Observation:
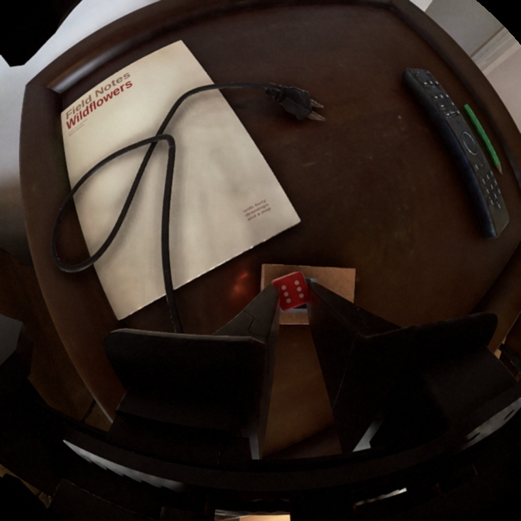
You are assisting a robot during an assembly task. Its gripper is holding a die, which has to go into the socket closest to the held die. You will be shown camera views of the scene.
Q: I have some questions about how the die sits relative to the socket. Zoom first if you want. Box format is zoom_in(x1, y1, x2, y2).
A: zoom_in(230, 240, 330, 340)
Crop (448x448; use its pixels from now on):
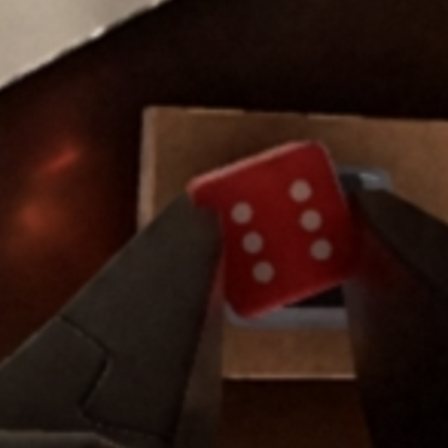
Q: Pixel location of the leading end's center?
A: (263, 221)
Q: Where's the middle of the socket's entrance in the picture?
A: (310, 247)
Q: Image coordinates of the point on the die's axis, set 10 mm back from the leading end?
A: (276, 228)
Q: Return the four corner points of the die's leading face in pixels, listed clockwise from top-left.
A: (180, 183), (300, 137), (344, 258), (224, 304)
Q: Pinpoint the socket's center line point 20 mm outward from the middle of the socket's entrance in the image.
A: (357, 272)
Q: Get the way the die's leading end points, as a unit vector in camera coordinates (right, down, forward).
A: [-0.01, 0.05, 1.00]
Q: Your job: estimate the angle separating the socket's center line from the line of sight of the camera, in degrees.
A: 14
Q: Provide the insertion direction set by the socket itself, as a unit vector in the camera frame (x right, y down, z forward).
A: [-0.06, 0.03, 1.00]
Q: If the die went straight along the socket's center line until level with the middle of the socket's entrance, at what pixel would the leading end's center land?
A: (261, 220)
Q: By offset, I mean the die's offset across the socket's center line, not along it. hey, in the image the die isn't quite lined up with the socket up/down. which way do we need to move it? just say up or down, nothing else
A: down
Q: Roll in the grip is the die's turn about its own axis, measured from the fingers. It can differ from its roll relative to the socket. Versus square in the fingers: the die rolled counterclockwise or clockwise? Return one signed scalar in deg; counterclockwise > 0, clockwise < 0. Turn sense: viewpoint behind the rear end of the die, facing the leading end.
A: 20
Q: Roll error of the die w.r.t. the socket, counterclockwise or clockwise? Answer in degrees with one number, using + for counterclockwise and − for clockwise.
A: 23
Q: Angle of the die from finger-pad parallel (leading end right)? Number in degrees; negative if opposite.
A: -2
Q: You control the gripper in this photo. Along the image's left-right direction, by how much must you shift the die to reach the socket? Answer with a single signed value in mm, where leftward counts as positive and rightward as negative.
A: -5.6 mm
